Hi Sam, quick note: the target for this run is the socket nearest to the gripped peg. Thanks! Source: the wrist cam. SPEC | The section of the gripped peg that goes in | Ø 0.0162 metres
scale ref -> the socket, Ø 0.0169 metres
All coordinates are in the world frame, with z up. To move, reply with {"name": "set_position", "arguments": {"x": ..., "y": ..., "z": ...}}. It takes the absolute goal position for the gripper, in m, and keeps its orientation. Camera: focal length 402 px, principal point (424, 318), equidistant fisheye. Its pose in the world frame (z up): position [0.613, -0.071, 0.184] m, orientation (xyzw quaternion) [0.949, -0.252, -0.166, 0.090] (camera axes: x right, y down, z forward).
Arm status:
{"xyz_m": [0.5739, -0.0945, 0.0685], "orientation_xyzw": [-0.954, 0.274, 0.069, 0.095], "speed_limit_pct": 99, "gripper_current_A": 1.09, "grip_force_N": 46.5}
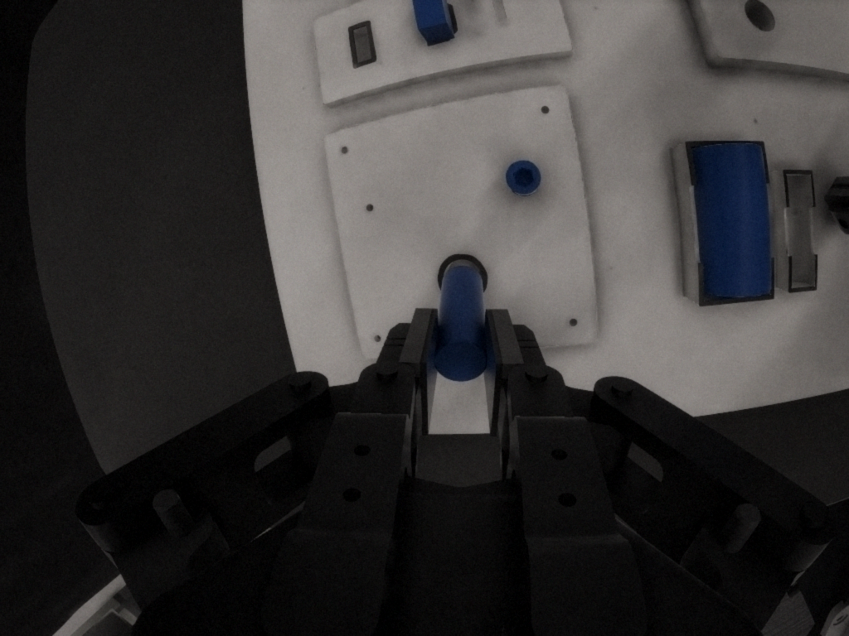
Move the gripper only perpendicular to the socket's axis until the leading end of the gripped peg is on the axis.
{"name": "set_position", "arguments": {"x": 0.5718, "y": -0.0938, "z": 0.0685}}
